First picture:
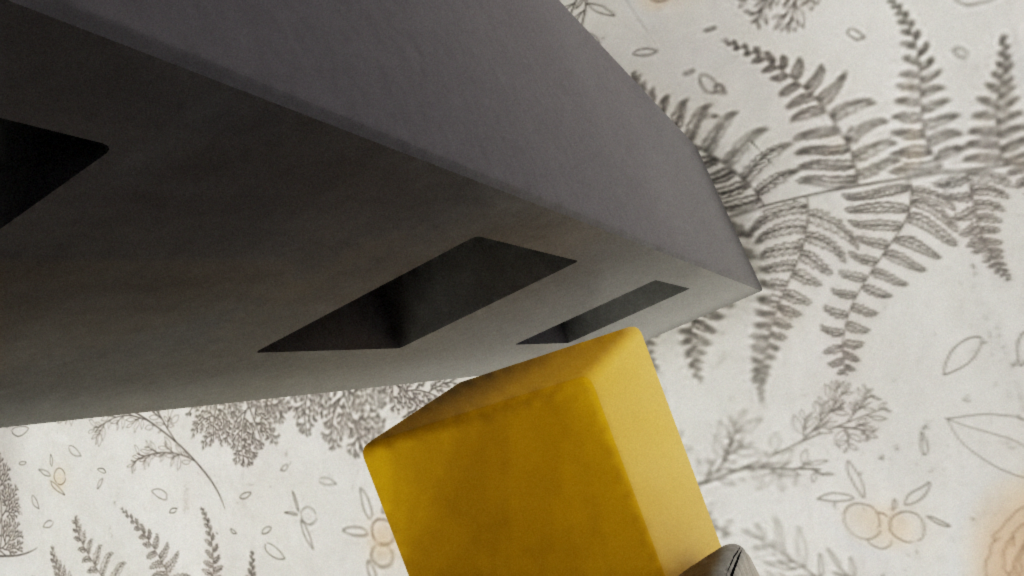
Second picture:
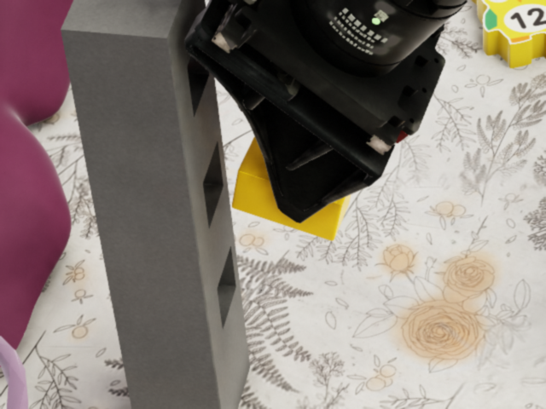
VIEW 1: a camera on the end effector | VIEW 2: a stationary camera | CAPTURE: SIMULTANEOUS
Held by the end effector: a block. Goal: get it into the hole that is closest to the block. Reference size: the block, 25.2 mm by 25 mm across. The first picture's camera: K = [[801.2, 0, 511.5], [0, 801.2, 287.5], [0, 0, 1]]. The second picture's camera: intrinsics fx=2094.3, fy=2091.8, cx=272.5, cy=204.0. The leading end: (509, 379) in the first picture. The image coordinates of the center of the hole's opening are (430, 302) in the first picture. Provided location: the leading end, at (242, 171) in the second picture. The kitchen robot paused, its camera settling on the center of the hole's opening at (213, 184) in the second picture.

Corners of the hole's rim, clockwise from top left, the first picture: (254, 352), (476, 235), (578, 261), (399, 348)
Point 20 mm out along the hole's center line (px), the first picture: (490, 465)
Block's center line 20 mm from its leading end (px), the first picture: (575, 552)
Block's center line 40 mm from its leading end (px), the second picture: (325, 198)
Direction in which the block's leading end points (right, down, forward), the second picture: [-0.94, -0.31, 0.12]
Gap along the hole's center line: 12.4 mm
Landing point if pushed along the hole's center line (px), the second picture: (216, 168)
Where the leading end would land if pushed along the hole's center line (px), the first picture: (470, 275)

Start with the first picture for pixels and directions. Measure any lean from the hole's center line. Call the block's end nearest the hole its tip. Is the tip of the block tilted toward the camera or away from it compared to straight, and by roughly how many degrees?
Toward the camera, 13°

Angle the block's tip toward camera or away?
away

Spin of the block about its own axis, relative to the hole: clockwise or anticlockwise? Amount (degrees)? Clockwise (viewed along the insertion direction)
Clockwise, 1°

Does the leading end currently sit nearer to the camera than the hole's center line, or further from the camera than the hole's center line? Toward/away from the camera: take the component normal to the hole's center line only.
Nearer

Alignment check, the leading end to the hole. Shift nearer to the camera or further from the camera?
Further
